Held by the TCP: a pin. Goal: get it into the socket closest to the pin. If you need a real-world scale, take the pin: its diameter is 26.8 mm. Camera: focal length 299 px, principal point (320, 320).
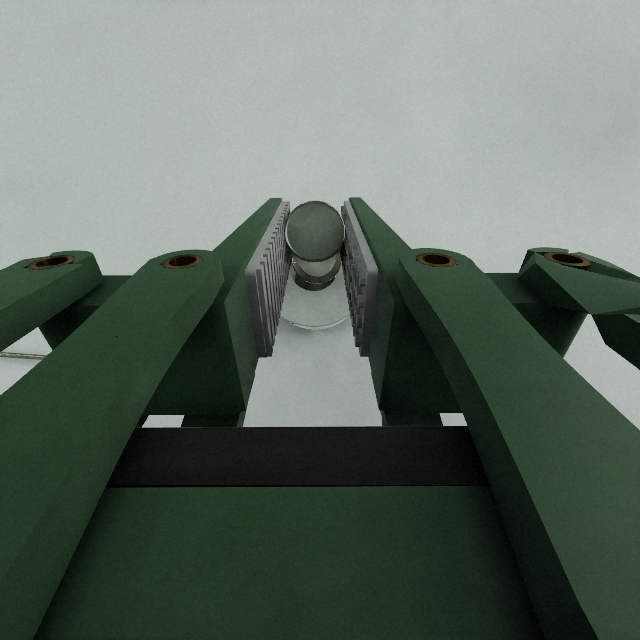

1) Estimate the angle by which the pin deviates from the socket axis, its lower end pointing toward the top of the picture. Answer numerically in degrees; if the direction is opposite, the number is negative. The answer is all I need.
8

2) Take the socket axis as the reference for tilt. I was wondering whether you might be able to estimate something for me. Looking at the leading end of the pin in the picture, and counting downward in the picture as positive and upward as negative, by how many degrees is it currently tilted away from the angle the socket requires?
-8°

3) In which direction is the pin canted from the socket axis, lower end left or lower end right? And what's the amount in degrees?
0°
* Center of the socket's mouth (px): (313, 266)
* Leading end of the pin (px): (316, 258)
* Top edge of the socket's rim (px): (313, 242)
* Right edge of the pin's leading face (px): (342, 258)
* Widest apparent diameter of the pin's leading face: 51 px
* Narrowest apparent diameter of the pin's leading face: 50 px
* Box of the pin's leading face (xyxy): [291, 233, 341, 283]
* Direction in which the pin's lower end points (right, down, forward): [0.00, -0.07, 1.00]

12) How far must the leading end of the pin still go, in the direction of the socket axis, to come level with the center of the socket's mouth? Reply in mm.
Can't tell exactly from nearly end-on: probably 6 to 25 mm. A side view would settle it.
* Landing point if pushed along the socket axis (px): (317, 266)
